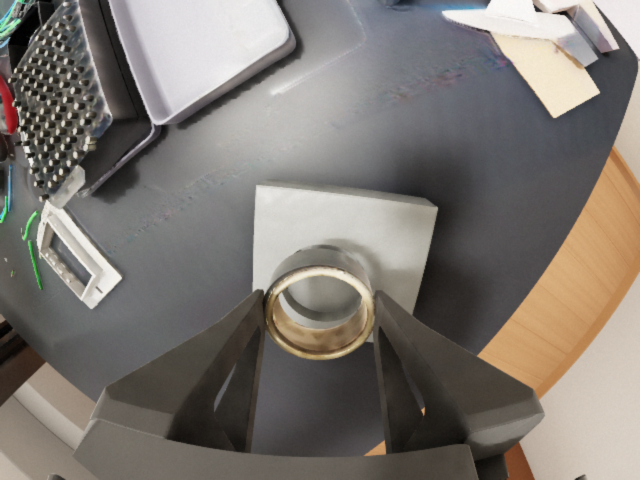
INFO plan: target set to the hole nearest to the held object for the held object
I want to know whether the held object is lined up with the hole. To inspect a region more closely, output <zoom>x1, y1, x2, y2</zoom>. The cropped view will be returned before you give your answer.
<zoom>220, 150, 440, 370</zoom>
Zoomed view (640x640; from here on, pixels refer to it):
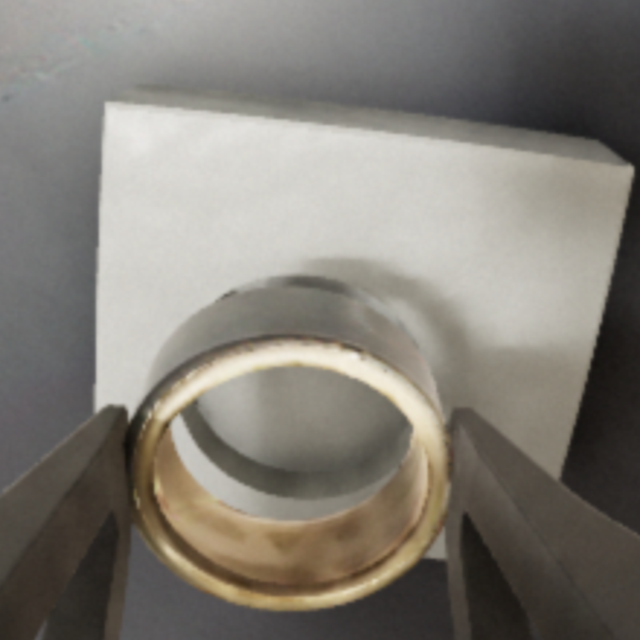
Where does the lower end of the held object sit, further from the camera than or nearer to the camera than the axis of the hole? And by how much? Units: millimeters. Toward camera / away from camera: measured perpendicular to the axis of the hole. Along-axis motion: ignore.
10 mm nearer
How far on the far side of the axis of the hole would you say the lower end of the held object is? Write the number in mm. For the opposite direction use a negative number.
-10
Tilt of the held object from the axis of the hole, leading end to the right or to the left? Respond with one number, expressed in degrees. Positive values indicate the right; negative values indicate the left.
-4.7
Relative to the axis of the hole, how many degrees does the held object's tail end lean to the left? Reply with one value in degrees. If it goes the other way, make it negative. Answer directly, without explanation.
-4.7
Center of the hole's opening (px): (301, 394)
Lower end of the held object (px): (290, 425)
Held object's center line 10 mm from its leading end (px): (290, 461)
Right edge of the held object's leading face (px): (437, 440)
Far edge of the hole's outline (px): (284, 499)
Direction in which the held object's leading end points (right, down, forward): [0.00, -0.33, 0.94]
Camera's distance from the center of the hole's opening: 16.1 cm
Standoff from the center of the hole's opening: 29 mm
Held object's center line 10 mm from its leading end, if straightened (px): (284, 460)
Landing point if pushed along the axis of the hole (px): (303, 346)
